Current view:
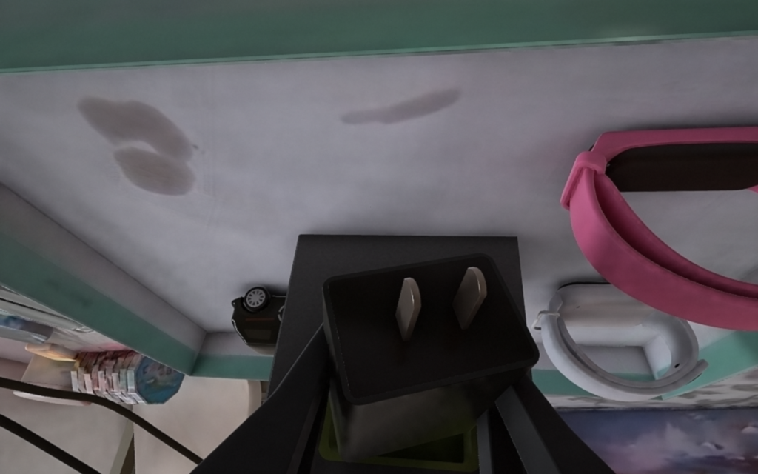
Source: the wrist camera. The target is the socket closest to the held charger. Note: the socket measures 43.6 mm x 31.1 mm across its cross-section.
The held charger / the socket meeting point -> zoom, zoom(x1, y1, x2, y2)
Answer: zoom(230, 174, 530, 474)
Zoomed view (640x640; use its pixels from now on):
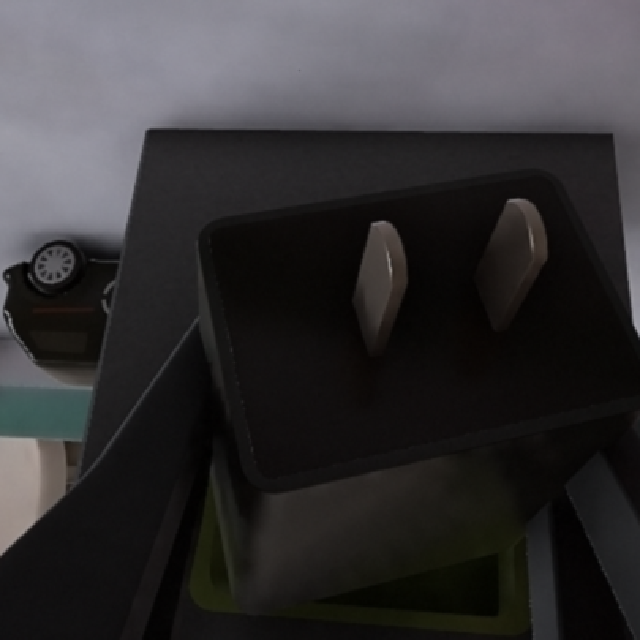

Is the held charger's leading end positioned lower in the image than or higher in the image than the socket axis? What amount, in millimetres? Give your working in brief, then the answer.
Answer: Leading end at [357, 477], socket at [363, 489]
Gap along the axis ≈ 7.1 mm
Pushed straight in, it lands at [360, 486]
Its miss has a component of 2.7 px toward the top of the picture
Scale that way ≈ 7.09 px/mm
Offset = 2.7 / 7.09 = 0.4 mm
=> 0.4 mm higher

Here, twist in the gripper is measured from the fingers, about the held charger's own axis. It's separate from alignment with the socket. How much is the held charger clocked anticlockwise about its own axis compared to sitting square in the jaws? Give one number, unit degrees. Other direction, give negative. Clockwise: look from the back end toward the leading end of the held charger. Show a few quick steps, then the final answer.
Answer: Across its leading end, its midline runs from [216, 510] to [489, 446]
Square in the fingers, that would run from [215, 459] to [498, 494]
So it's rolled about 19° anticlockwise
=> 19

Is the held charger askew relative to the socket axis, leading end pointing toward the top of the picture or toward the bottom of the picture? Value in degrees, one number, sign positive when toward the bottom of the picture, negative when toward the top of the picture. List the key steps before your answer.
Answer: Leading end at [357, 477]
50 mm back along its center line: [419, 315]
If it were straight, that would be at [324, 376]
The difference has a component of 62.4 px toward the top of the picture
At about 10.02 px/mm, that's 62.4 / 10.02 = 6.2 mm
Its back end leans asin(6.2 / 50) = 7° that way, so its leading end points toward the bottom of the picture
=> 7

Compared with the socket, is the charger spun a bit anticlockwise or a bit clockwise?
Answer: anticlockwise

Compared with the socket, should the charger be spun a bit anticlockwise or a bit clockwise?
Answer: clockwise

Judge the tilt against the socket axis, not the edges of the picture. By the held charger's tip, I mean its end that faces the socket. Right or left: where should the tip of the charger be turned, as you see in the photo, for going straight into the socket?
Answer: right

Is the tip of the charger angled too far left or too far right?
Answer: Too far left
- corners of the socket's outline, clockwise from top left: [233, 378], [508, 391], [515, 618], [206, 593]
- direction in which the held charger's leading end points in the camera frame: [-0.09, 0.62, 0.78]
